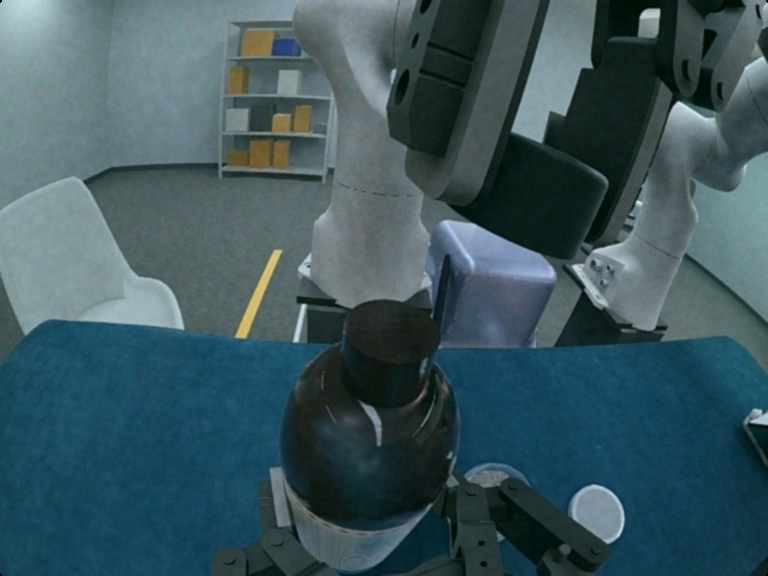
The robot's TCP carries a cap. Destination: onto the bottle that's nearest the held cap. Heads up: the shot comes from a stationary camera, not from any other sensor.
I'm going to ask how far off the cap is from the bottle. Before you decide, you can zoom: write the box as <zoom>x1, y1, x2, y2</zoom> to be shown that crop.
<zoom>308, 50, 768, 510</zoom>
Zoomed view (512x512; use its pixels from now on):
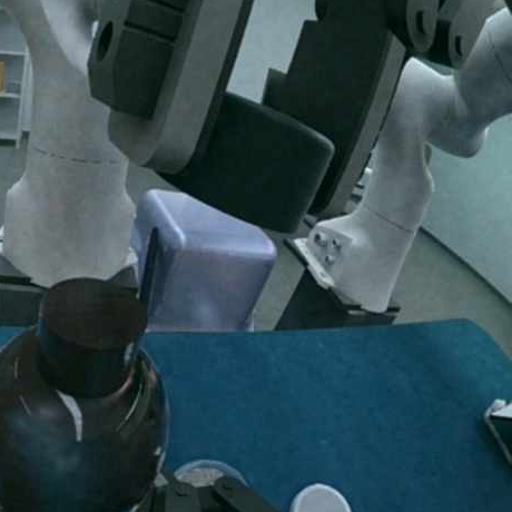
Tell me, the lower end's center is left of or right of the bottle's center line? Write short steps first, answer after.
Lower end at [225, 192], bottle at [95, 308]
Gap along the axis ≈ 32.7 mm
Pushed straight on, it lands at [175, 334]
Its miss has a component of 84.4 px right
Scale that way ≈ 4.6 px/mm
Offset = 84.4 / 4.6 = 18.3 mm
So: Right
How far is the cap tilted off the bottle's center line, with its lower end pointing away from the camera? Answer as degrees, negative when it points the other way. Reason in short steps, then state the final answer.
If it were straight, the cap would be seen about 75° from end-on
It's seen about 79° from end-on
Its back end leans 79 - 75 = 4° farther from the camera, so its lower end points closer to the camera
So: -4
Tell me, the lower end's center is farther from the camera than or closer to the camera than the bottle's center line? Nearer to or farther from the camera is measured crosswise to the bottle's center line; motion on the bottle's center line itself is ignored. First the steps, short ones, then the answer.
Lower end at [225, 192], bottle at [95, 308]
Gap along the axis ≈ 32.7 mm
Pushed straight on, it lands at [175, 334]
Its miss has a component of 1.8 px closer to the camera
Scale that way ≈ 2.89 px/mm
Offset = 1.8 / 2.89 = 0.6 mm
So: Closer
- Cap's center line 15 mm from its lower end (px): [257, 112]
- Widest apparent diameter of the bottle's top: 109 px
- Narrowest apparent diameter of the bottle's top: 68 px
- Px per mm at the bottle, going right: 4.5
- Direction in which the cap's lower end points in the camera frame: [-0.26, 0.83, 0.50]
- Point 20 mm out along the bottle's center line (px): [111, 227]
